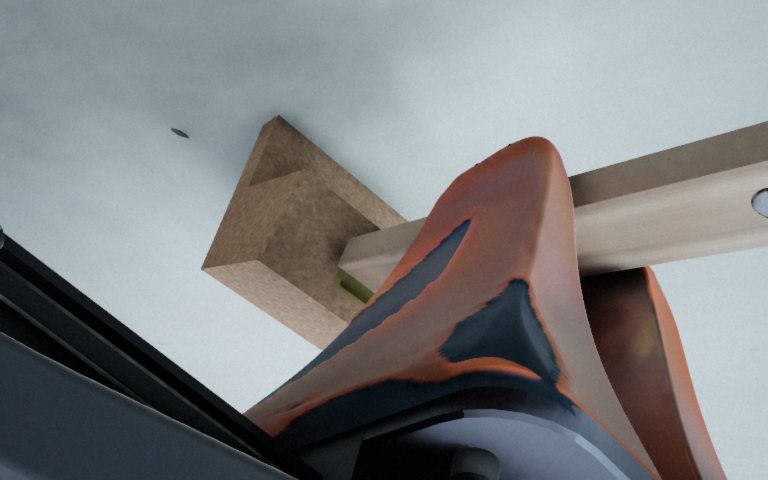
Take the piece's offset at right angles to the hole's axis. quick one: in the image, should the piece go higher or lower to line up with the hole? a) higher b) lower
b

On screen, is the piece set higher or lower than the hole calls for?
higher

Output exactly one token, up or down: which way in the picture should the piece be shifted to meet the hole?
down

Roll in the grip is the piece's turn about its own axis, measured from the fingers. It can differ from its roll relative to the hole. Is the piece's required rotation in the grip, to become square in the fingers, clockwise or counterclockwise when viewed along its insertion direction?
Clockwise

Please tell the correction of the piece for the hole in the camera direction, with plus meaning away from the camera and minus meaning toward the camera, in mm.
+5 mm

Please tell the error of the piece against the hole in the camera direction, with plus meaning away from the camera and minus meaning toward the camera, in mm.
-5 mm

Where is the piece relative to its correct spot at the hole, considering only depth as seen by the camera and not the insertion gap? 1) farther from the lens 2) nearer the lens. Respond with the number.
2

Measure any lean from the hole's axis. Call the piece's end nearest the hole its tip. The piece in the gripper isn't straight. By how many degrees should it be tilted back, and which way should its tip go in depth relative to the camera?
3°, tip away from the camera

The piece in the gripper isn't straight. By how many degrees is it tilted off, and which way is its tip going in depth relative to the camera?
3°, tip toward the camera

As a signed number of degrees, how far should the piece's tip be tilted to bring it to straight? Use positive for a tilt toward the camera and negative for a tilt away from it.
-3°

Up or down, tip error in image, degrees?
Down 4°
